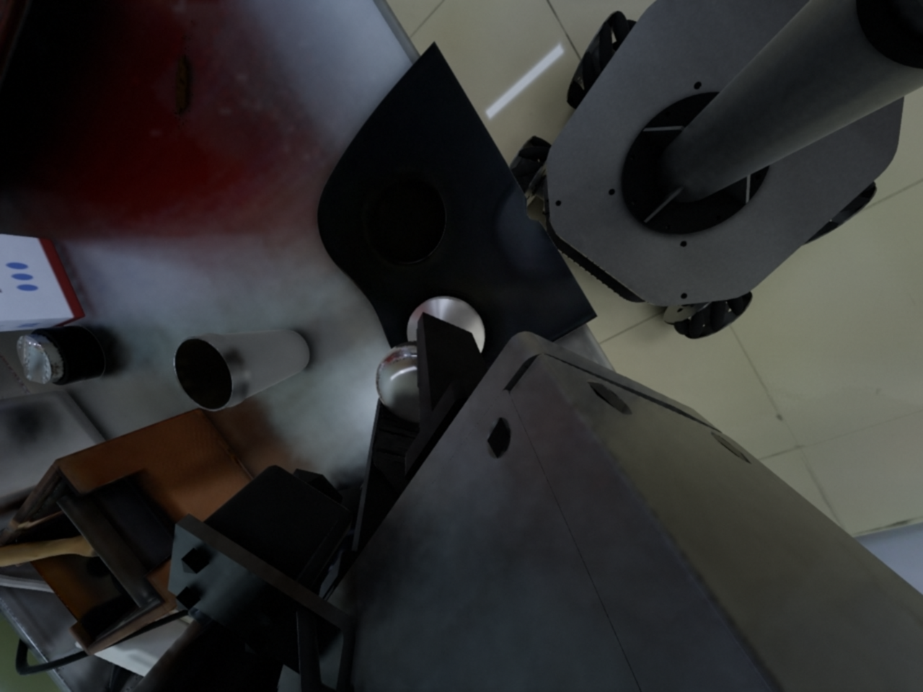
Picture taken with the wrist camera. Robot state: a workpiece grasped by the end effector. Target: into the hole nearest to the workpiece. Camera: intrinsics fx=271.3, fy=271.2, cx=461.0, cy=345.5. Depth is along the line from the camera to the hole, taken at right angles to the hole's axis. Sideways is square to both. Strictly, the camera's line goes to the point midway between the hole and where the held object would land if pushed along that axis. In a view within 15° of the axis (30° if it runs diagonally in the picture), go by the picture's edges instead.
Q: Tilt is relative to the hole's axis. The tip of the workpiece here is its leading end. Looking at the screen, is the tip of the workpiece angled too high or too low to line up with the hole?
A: Too high
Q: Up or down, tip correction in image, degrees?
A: Down 11°
